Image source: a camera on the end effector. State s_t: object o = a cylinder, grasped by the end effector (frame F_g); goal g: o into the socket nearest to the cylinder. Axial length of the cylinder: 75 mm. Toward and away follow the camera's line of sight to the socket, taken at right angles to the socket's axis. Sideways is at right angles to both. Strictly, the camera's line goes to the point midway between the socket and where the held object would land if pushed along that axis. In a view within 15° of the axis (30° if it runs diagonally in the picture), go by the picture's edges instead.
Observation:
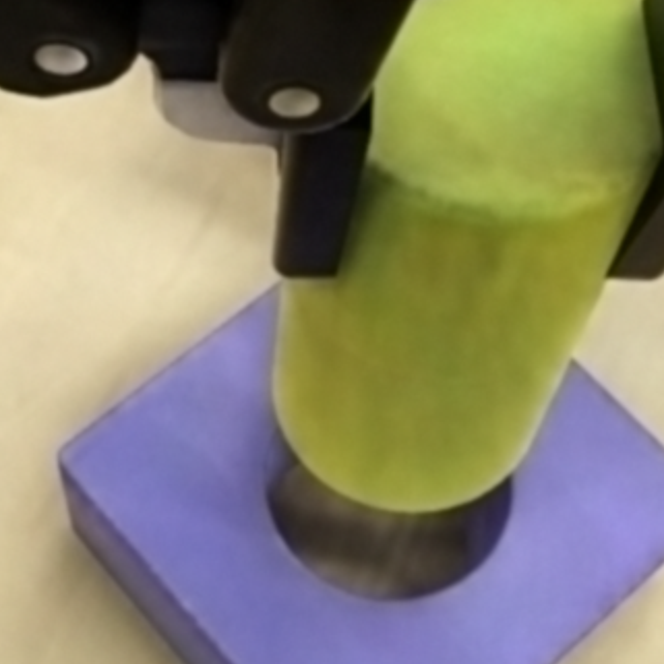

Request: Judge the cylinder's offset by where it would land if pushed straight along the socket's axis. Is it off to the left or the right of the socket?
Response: left
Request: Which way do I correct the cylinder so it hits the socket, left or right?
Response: right
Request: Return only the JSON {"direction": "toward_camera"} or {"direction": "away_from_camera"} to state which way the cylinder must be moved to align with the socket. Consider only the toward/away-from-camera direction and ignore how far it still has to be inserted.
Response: {"direction": "toward_camera"}
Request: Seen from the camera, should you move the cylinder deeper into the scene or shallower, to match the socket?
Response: Shallower
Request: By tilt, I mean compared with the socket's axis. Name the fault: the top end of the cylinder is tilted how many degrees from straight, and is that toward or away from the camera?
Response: 2.6 degrees away from the camera
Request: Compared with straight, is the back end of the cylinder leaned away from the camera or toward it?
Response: Away from the camera
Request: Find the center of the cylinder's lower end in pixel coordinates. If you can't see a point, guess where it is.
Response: [405, 389]
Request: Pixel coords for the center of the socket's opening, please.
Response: [388, 479]
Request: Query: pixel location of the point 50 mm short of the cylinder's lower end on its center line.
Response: [460, 195]
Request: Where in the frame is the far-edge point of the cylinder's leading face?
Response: [444, 282]
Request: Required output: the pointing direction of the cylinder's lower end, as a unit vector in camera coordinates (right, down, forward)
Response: [-0.02, 0.46, 0.89]
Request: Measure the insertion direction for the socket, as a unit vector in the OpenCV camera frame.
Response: [-0.03, 0.41, 0.91]
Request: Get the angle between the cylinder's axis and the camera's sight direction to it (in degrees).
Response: 27.3 degrees
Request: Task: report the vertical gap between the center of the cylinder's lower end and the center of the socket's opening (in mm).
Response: 25.0 mm
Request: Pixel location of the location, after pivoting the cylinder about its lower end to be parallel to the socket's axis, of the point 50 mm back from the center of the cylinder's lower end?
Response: [466, 215]
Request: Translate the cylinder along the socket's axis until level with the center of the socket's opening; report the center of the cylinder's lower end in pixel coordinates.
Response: [384, 451]
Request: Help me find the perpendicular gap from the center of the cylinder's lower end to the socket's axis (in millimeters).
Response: 4.6 mm
